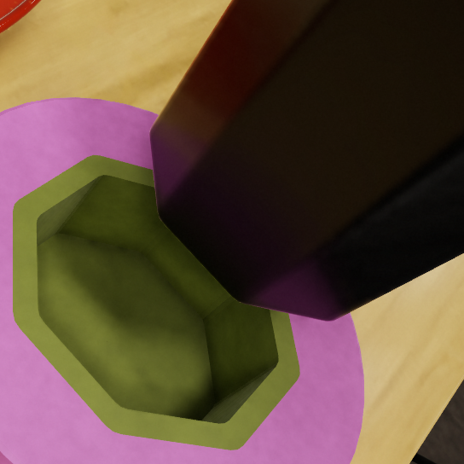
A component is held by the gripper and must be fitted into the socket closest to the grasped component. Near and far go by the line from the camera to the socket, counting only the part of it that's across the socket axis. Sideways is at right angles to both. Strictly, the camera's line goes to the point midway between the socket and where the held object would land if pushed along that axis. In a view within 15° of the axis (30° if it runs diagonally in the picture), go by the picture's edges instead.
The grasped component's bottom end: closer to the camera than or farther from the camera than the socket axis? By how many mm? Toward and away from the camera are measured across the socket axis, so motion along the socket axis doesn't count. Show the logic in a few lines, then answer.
Leading end at (261, 203), socket at (160, 291)
Gap along the axis ≈ 20.5 mm
Pushed straight in, it lands at (205, 256)
Its miss has a component of 56.1 px farther from the camera
Scale that way ≈ 3.33 px/mm
Offset = 56.1 / 3.33 = 16.8 mm
Answer: Farther, 16.8 mm
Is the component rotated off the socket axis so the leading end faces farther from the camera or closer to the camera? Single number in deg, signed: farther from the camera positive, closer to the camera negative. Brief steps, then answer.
Leading end at (261, 203)
30 mm back along its center line: (368, 105)
If it were straight, that would be at (368, 104)
The difference has a component of 1.2 px closer to the camera
At about 3.04 px/mm, that's 1.2 / 3.04 = 0.4 mm
Its tail end leans asin(0.4 / 30) = 1° that way, so its leading end points farther from the camera
Answer: 1
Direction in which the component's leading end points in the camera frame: [-0.38, 0.49, 0.79]
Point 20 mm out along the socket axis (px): (214, 239)
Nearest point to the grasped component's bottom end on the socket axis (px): (216, 238)
